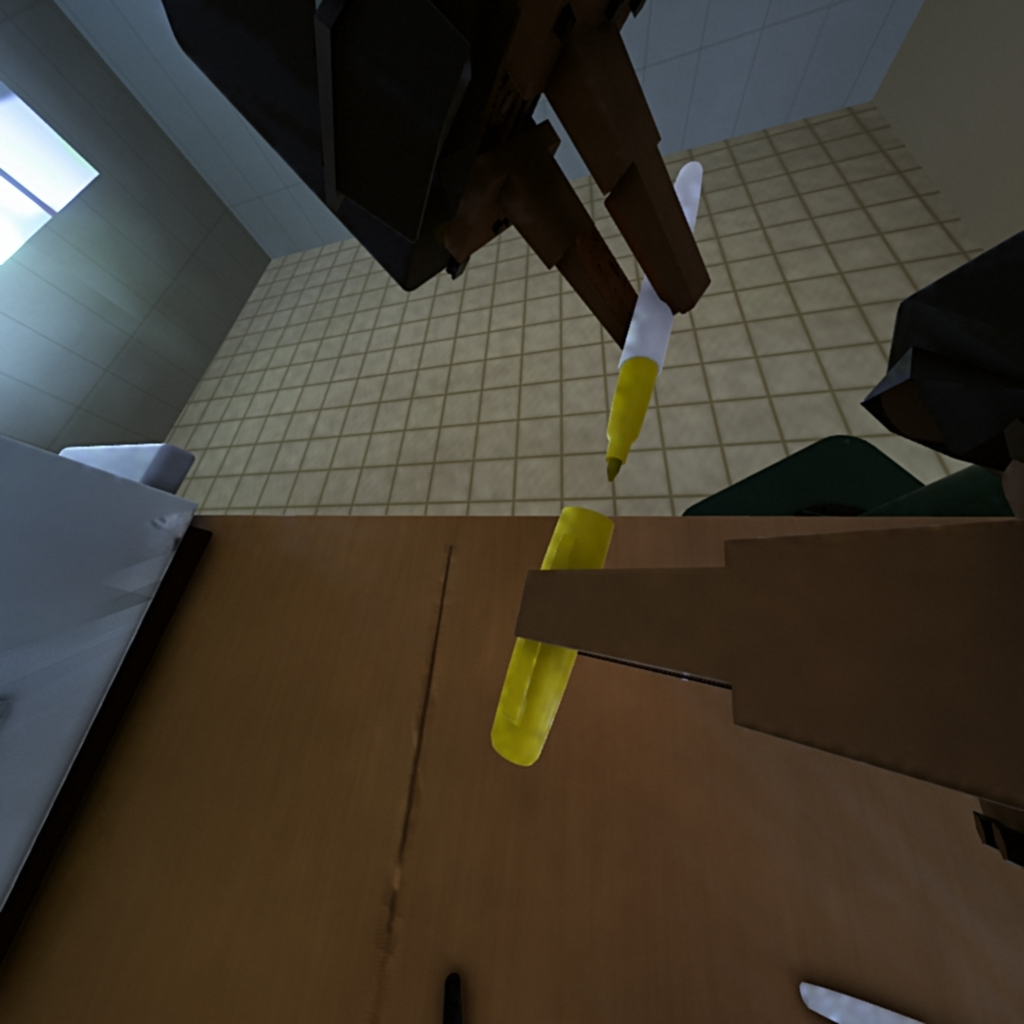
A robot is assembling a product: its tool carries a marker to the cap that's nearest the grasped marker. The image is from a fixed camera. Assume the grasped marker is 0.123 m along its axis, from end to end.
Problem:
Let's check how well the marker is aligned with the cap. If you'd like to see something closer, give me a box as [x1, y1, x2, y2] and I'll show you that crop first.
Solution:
[490, 400, 660, 570]
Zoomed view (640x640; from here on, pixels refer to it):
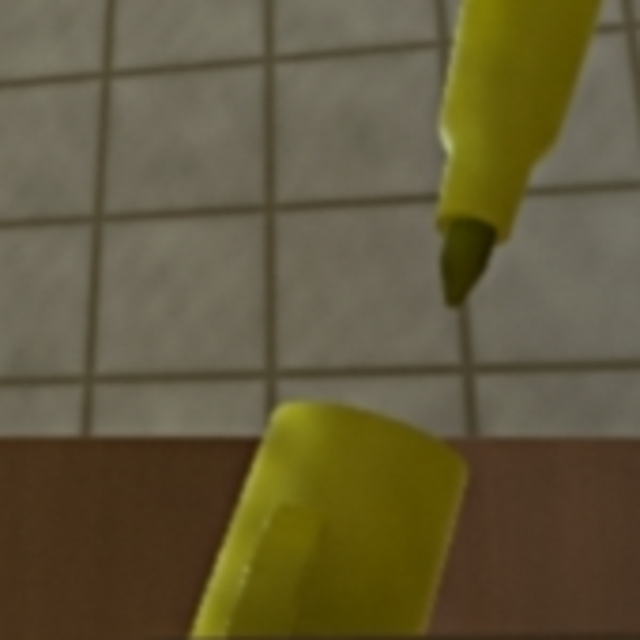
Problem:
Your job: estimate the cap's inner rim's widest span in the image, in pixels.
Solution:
179
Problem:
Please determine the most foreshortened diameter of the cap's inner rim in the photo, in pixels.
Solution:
56
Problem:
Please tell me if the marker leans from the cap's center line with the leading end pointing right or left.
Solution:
right
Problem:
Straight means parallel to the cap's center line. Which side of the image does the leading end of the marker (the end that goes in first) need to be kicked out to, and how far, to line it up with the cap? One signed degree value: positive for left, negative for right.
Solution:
2°
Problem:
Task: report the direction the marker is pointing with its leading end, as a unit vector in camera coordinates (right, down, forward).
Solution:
[-0.31, 0.92, -0.23]
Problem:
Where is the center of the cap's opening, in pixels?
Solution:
(367, 446)
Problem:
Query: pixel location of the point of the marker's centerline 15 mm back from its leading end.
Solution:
(500, 121)
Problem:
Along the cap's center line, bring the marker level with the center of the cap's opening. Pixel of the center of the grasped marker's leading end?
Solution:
(402, 466)
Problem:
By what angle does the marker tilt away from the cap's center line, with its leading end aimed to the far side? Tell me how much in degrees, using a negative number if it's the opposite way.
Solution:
2
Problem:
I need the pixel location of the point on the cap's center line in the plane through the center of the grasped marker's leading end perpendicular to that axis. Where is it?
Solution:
(419, 283)
